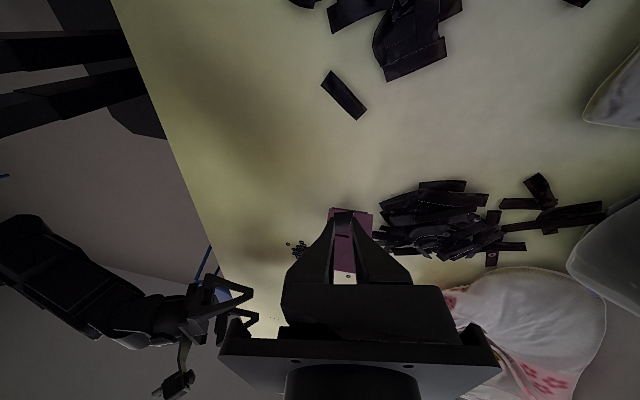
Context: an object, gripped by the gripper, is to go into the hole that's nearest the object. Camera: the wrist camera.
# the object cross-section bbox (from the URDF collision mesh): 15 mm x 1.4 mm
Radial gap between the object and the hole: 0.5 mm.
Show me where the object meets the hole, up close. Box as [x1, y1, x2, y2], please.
[280, 170, 380, 270]
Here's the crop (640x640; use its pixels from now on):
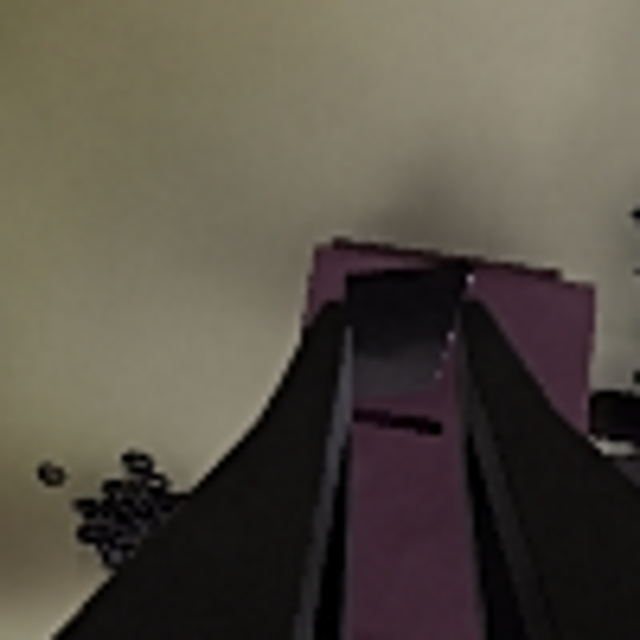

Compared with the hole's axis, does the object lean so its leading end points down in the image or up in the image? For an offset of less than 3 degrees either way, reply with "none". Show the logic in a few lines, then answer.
Leading end at [385, 391]
50 mm back along its center line: [404, 293]
If it were straight, that would be at [402, 301]
The difference has a component of 8.2 px up in the image
At about 7.92 px/mm, that's 8.2 / 7.92 = 1.0 mm
Its rear end leans asin(1.0 / 50) = 1° that way, so its leading end points down in the image
Answer: none

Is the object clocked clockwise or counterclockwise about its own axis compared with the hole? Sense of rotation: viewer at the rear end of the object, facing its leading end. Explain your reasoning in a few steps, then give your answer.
Across its leading end, its midline runs from [338, 395] to [433, 387]
Matched to the hole, that would run from [338, 384] to [433, 398]
So it's rolled about 14° counterclockwise
Answer: counterclockwise

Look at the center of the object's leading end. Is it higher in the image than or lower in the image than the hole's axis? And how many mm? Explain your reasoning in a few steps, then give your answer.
Leading end at [385, 391], hole at [395, 421]
Gap along the axis ≈ 12.4 mm
Pushed straight in, it lands at [382, 407]
Its miss has a component of 13.4 px up in the image
Scale that way ≈ 6.02 px/mm
Offset = 13.4 / 6.02 = 2.2 mm
Answer: 2.2 mm higher
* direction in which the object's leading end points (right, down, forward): [0.05, 0.38, 0.92]
